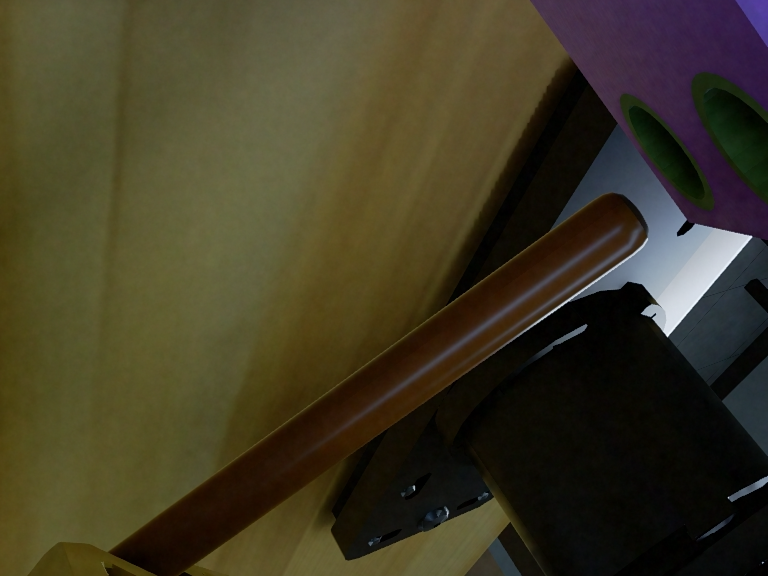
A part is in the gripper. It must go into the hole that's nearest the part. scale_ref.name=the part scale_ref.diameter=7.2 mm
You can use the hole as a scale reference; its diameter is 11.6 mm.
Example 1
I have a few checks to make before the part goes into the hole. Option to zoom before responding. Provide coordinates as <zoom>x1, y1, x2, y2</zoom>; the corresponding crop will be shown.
<zoom>410, 60, 720, 370</zoom>
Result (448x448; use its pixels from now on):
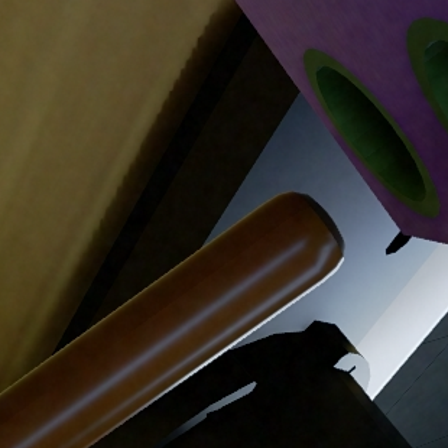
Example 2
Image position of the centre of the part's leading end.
(328, 217)
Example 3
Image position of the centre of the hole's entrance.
(369, 134)
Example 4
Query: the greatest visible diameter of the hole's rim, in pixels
170 px
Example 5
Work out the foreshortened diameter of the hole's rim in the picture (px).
42 px
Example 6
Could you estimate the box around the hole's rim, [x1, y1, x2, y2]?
[315, 65, 425, 201]
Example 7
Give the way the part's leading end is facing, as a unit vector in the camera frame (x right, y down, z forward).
[0.80, -0.59, -0.11]
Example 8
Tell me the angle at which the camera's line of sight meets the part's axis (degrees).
80.4°
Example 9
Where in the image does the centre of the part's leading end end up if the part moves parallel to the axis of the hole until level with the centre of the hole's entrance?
(380, 179)
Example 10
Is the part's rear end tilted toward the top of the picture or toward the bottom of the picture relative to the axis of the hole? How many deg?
up, 0.9°
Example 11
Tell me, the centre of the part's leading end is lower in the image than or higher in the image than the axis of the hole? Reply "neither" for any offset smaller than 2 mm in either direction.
lower
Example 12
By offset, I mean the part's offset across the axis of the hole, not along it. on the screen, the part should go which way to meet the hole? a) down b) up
b
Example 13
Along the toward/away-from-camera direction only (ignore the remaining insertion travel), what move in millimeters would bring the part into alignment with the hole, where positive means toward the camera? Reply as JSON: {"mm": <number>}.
{"mm": 5.7}
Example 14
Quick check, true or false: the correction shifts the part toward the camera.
True
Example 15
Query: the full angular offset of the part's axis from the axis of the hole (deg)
1.1°
